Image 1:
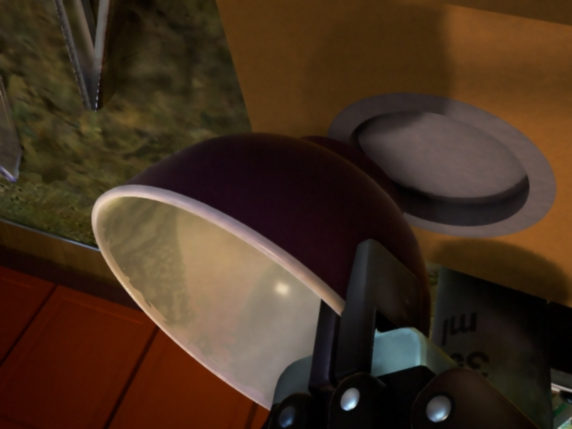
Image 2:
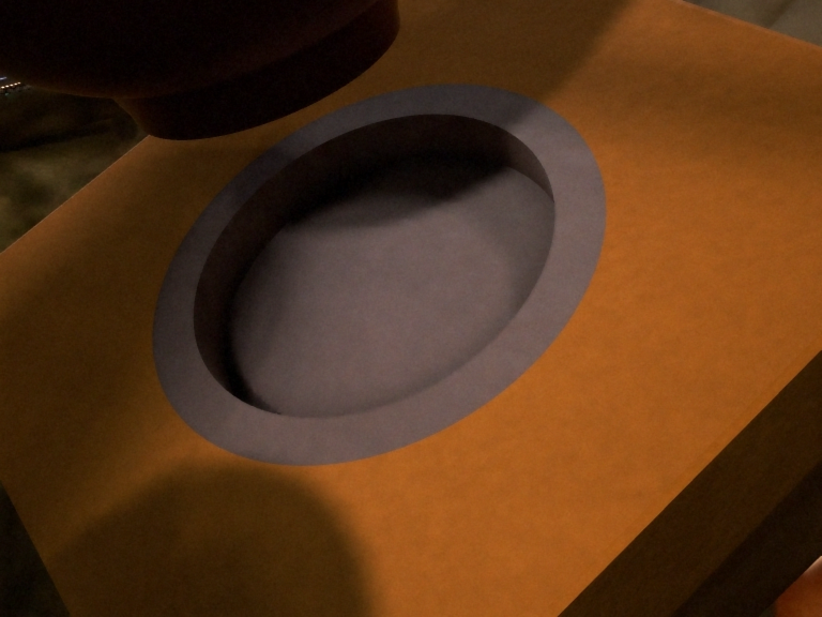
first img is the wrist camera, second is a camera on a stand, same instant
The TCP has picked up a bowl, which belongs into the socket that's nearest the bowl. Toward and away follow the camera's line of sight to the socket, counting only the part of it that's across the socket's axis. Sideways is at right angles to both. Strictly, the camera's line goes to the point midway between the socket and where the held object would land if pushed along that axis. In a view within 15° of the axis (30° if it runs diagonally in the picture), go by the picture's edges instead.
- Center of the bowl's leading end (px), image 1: (338, 192)
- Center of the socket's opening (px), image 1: (432, 174)
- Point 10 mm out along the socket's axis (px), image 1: (424, 195)
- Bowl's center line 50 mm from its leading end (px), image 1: (262, 295)
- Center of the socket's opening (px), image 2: (365, 250)
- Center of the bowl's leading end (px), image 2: (266, 63)
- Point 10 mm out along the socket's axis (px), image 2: (342, 213)
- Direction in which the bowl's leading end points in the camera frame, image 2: [0.30, 0.75, 0.59]
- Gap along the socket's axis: 24.9 mm
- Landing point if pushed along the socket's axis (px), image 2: (323, 159)
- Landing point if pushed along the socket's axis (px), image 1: (362, 140)
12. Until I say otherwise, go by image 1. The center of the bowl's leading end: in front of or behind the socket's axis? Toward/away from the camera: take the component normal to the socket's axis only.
In front
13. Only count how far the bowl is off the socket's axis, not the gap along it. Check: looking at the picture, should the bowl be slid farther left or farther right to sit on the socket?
Farther right
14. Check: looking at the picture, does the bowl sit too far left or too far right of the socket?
Too far left
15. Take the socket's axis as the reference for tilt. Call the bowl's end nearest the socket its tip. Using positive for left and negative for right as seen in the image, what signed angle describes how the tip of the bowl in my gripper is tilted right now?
-9°
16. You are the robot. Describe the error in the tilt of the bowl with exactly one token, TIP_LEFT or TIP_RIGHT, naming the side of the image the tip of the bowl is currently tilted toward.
TIP_RIGHT
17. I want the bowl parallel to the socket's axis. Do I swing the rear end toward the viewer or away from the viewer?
Away
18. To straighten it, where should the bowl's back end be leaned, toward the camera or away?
It should be leaned away from the camera.
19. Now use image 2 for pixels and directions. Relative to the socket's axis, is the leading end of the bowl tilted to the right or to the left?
Left
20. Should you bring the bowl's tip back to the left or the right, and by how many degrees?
The right, 7°
